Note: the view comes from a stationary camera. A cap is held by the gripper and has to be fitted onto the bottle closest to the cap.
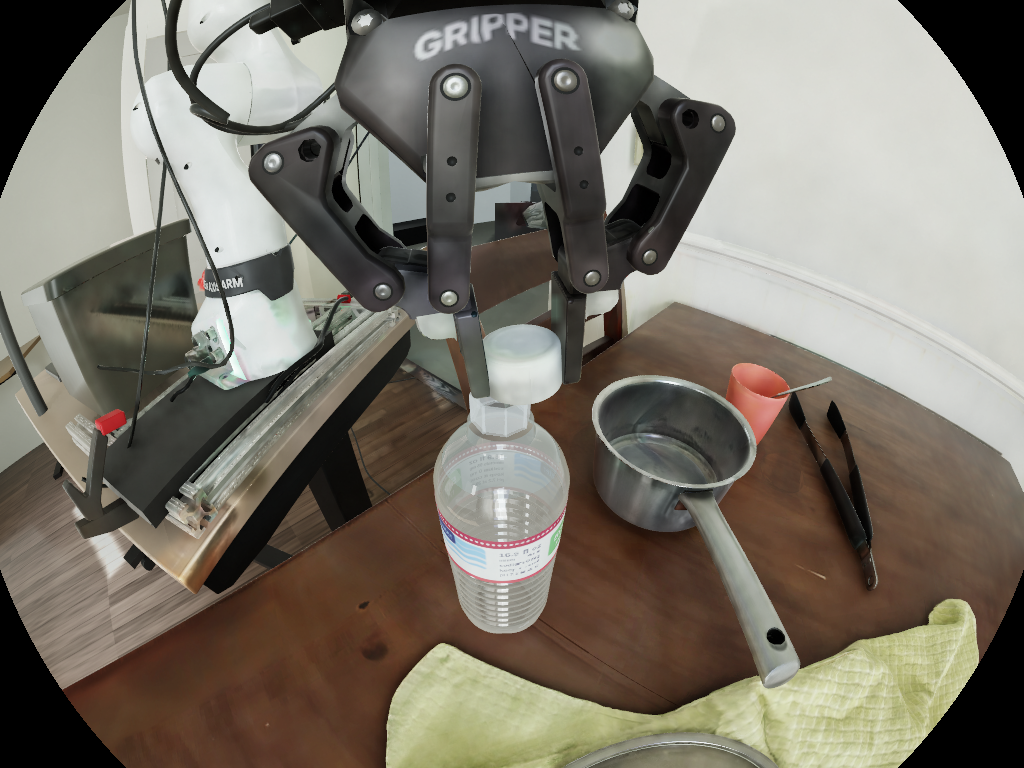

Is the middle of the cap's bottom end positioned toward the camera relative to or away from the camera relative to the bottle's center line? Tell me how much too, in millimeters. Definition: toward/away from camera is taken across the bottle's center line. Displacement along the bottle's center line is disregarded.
1.5 mm toward
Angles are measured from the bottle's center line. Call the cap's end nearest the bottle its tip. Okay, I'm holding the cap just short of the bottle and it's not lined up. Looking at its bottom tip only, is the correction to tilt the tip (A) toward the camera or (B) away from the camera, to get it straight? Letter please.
A
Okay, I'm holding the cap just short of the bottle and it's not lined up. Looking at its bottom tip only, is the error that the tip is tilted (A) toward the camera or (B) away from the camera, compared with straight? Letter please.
B
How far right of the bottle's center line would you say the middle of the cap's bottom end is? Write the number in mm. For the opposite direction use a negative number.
8.3
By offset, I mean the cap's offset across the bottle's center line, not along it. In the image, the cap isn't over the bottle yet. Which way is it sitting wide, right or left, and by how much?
Right, 8.3 mm
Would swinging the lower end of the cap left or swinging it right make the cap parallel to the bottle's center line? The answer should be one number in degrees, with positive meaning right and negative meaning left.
-5
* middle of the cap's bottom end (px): [522, 380]
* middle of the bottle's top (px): [500, 391]
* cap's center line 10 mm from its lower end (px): [520, 358]
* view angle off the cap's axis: 54°
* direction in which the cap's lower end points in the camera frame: [0.08, 0.80, 0.59]
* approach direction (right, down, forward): [-0.01, 0.84, 0.55]
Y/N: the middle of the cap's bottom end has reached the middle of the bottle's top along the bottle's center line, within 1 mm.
no
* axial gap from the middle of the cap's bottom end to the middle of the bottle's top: 6.4 mm
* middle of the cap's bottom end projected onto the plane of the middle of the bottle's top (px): [522, 394]
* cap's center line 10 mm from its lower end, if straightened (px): [523, 357]
